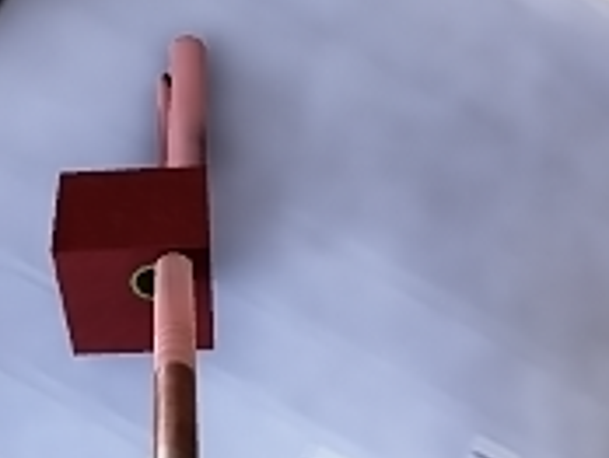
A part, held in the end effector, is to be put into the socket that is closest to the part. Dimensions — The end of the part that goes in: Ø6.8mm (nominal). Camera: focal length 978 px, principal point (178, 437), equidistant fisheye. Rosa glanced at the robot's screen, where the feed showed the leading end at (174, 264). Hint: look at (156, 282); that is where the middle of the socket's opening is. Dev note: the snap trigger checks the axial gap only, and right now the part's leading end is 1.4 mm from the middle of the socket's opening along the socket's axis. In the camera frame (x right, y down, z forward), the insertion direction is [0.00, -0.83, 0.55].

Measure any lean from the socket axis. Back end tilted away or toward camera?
toward
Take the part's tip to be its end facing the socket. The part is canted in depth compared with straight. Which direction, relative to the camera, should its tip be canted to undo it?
Toward the camera
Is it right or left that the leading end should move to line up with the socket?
left
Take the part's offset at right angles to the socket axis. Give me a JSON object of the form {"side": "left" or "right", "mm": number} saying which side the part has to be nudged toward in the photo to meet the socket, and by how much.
{"side": "left", "mm": 3.3}
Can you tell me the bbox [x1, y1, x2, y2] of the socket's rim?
[135, 267, 177, 296]
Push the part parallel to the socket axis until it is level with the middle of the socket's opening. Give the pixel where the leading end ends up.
(174, 259)
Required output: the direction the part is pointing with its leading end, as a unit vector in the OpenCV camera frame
[-0.01, -0.71, 0.70]
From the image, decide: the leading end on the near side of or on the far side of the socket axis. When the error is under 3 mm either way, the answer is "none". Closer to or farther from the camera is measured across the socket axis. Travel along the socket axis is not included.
near side
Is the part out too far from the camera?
No
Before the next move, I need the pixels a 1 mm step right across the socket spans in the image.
5.2
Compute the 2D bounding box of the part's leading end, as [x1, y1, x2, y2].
[156, 249, 192, 279]
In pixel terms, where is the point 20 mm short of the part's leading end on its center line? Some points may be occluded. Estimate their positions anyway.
(174, 333)
